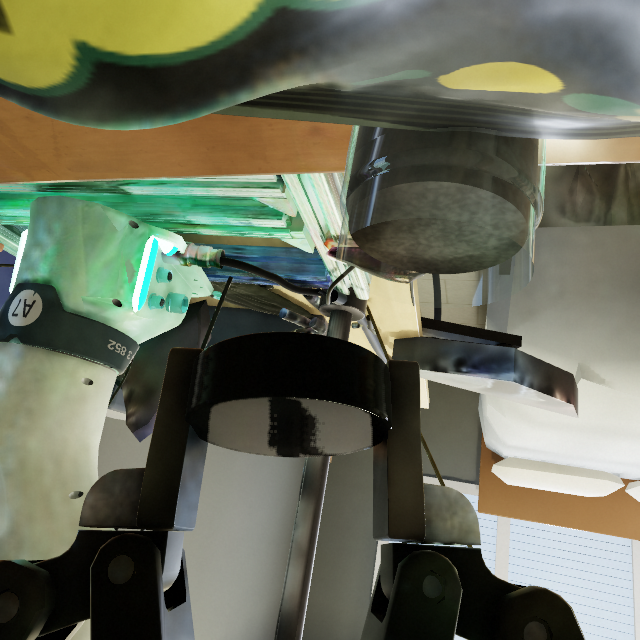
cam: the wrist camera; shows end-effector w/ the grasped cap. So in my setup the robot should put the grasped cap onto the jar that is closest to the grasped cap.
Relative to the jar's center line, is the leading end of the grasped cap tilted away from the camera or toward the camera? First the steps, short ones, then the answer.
If it were straight, the grasped cap would be seen about 78° from end-on
It's seen about 67° from end-on
Its rear end leans 78 - 67 = 11° toward the camera, so its leading end points away from the camera
Answer: away

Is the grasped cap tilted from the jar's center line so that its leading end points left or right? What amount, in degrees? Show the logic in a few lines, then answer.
Leading end at (292, 377)
10 mm back along its center line: (290, 419)
If it were straight, that would be at (283, 420)
The difference has a component of 7.1 px right
At about 4.49 px/mm, that's 7.1 / 4.49 = 1.6 mm
Its rear end leans asin(1.6 / 10) = 9° that way, so its leading end points left
Answer: left, 9 degrees

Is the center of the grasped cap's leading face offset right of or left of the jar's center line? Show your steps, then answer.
Leading end at (292, 377), jar at (433, 235)
Gap along the axis ≈ 31.2 mm
Pushed straight on, it lands at (316, 257)
Its miss has a component of 111.8 px left
Scale that way ≈ 4.34 px/mm
Offset = 111.8 / 4.34 = 25.8 mm
Answer: left

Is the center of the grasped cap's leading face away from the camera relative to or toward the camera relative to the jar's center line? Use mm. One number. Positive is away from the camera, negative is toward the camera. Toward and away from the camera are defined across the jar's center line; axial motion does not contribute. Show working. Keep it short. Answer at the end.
Leading end at (292, 377), jar at (433, 235)
Gap along the axis ≈ 31.2 mm
Pushed straight on, it lands at (316, 257)
Its miss has a component of 38.4 px away from the camera
Scale that way ≈ 2.1 px/mm
Offset = 38.4 / 2.1 = 18.3 mm
Answer: 18.3
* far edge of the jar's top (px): (418, 272)
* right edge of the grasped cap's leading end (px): (389, 379)
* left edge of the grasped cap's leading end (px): (195, 375)
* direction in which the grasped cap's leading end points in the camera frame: [0.02, -0.87, 0.50]
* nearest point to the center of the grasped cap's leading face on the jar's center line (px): (417, 378)
